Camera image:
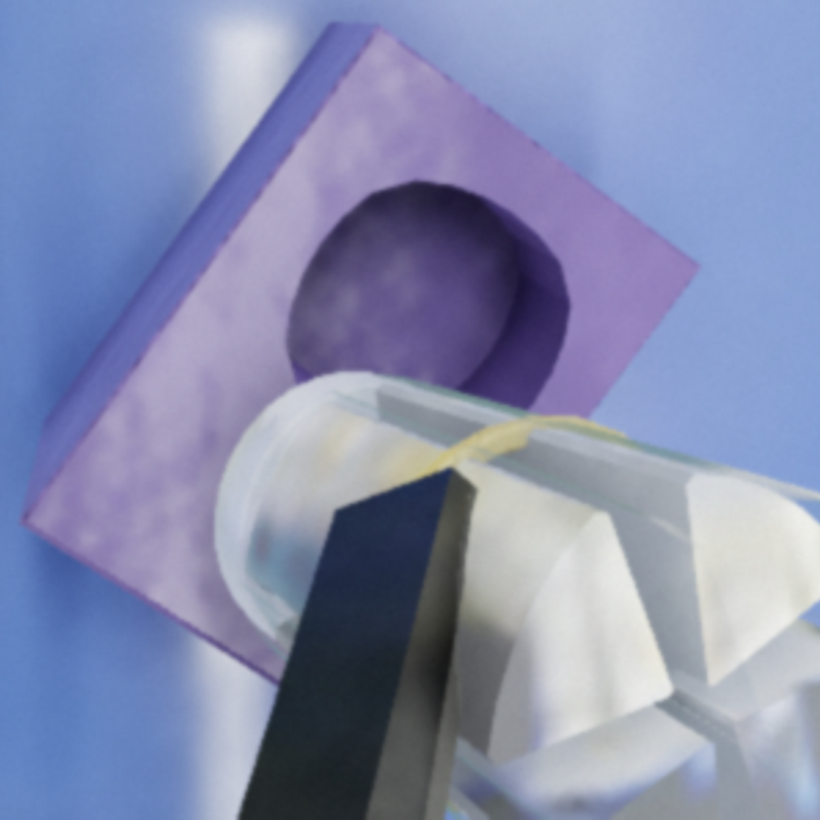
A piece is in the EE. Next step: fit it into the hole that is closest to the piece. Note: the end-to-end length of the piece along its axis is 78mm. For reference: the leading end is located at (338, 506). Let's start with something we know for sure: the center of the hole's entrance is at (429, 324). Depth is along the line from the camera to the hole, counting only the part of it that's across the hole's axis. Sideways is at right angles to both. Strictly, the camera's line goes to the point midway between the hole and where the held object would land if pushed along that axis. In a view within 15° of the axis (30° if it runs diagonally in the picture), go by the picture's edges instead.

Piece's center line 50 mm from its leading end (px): (573, 637)
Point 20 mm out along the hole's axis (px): (459, 357)
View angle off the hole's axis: 17°
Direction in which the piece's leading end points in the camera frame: [-0.45, -0.08, 0.89]
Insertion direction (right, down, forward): [-0.12, -0.15, 0.98]
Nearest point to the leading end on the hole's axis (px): (462, 360)

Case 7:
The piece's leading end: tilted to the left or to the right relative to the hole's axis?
Left

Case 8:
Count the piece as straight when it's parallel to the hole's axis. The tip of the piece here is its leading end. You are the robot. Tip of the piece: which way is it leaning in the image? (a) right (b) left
b

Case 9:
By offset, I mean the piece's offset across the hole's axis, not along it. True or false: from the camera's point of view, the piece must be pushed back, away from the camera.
False

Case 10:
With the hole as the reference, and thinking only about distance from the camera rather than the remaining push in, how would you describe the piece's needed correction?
Closer to the camera
